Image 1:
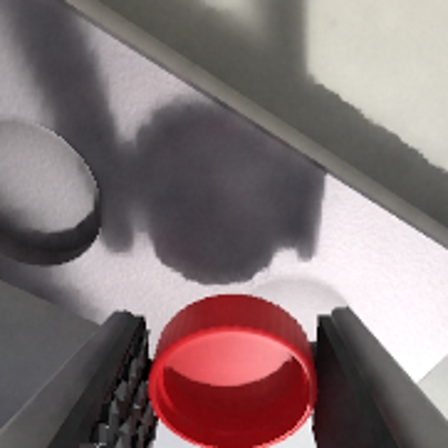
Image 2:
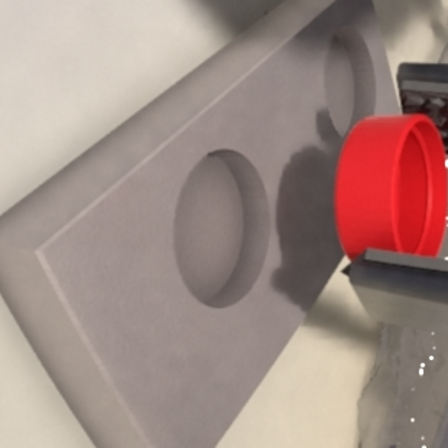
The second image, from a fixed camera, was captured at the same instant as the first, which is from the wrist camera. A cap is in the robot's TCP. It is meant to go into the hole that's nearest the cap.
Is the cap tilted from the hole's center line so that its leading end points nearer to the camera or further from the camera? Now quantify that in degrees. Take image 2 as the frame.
0°
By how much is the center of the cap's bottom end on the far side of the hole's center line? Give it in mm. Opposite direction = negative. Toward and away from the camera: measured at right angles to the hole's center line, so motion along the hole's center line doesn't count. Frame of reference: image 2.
13.8
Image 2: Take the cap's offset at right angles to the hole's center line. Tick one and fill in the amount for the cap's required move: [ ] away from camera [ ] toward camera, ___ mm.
Toward camera, 13.8 mm
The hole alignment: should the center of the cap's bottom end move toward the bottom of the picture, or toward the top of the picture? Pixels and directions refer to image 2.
down
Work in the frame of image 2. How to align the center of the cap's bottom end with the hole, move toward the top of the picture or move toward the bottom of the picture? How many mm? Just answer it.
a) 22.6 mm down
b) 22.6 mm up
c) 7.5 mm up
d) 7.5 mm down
d
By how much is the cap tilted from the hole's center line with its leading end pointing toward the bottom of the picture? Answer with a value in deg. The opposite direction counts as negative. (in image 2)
-1
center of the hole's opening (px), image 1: [288, 330]
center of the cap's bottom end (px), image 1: [234, 357]
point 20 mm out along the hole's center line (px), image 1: [293, 383]
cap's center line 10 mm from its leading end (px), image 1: [232, 391]
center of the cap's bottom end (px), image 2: [368, 194]
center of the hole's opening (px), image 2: [226, 228]
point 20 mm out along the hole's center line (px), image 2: [317, 233]
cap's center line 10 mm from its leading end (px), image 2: [416, 195]
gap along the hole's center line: 23.3 mm
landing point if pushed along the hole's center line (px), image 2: [266, 193]
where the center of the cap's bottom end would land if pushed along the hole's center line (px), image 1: [237, 296]
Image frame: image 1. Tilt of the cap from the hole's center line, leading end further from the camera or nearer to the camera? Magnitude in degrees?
0°
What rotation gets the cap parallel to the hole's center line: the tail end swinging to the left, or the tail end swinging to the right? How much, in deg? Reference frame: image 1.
left, 1°
